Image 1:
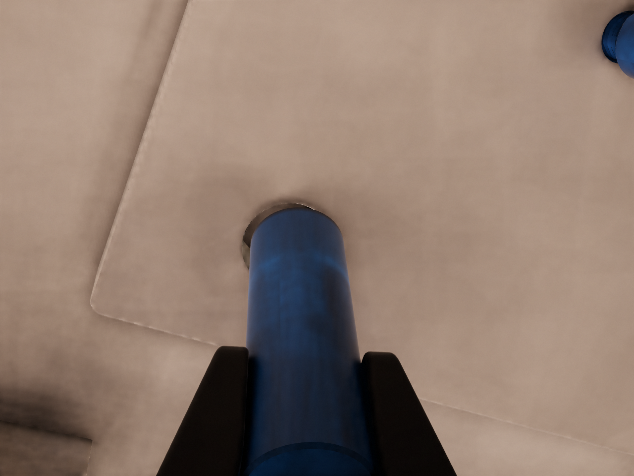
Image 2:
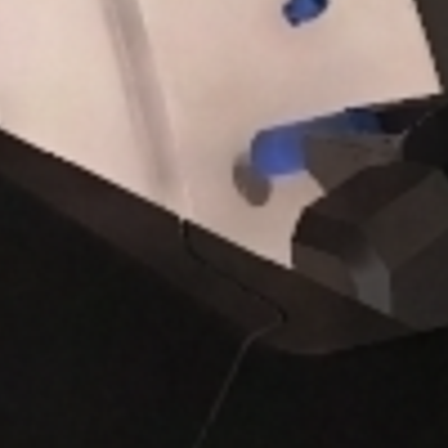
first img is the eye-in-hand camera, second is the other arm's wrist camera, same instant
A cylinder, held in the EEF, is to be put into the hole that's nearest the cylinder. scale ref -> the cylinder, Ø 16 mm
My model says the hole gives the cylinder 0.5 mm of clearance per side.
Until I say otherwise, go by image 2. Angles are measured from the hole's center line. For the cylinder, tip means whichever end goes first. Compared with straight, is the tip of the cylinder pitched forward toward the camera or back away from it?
The tip is pitched back away from the camera.

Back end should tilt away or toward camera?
away

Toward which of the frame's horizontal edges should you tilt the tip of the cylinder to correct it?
Toward the bottom edge

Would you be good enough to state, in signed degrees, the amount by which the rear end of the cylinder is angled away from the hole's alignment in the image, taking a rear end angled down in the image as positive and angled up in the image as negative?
+11.9°

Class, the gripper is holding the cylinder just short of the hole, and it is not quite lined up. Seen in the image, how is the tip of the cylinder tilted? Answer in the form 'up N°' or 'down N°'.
up 11.9°

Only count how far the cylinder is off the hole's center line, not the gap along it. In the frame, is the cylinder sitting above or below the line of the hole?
Above
